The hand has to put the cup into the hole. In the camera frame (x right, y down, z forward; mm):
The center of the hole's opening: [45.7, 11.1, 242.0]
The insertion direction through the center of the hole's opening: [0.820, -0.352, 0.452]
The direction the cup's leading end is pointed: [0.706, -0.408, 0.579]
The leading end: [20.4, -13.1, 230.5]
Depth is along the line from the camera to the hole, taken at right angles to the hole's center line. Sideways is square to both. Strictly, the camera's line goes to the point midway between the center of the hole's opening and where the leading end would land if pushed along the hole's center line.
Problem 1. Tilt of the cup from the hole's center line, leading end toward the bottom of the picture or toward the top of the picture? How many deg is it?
Up, 6.1°
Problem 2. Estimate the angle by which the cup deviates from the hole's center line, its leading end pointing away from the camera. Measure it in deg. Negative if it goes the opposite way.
+8.3
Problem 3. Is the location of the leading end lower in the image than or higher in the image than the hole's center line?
Higher
